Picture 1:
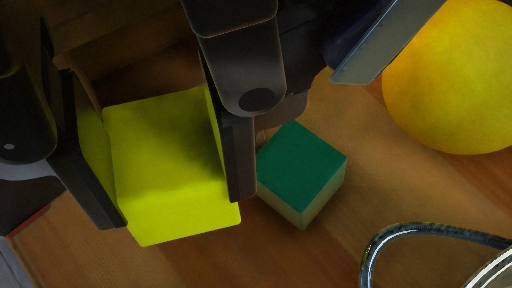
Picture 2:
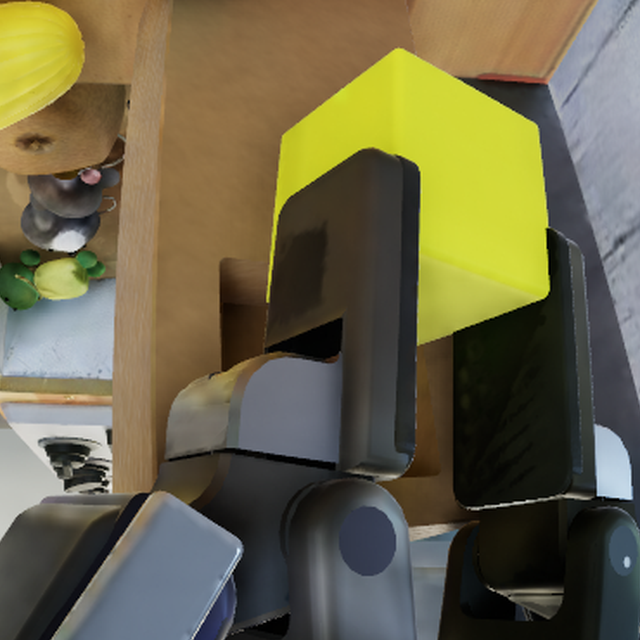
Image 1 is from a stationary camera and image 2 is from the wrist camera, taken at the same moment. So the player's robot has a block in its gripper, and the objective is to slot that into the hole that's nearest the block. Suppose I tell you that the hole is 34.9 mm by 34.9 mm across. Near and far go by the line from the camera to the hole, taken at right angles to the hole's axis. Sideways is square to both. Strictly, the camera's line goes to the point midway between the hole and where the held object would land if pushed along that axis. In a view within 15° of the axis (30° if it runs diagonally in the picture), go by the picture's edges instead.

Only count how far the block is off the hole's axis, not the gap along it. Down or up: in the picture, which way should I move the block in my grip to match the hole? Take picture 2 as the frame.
down
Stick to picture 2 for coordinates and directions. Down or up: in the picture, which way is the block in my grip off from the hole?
up
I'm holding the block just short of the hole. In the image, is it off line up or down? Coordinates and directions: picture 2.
up
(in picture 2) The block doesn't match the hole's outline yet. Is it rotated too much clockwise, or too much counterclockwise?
It's rotated too much clockwise.
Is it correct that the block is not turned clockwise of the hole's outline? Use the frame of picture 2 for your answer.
No
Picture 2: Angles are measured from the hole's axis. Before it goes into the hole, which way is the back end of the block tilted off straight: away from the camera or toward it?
The back end is tilted 5° away from the camera.
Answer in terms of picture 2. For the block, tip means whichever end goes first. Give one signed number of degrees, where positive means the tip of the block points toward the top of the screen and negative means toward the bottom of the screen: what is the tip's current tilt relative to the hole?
13
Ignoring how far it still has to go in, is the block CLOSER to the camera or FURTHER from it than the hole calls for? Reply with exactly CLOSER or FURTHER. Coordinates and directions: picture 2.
FURTHER
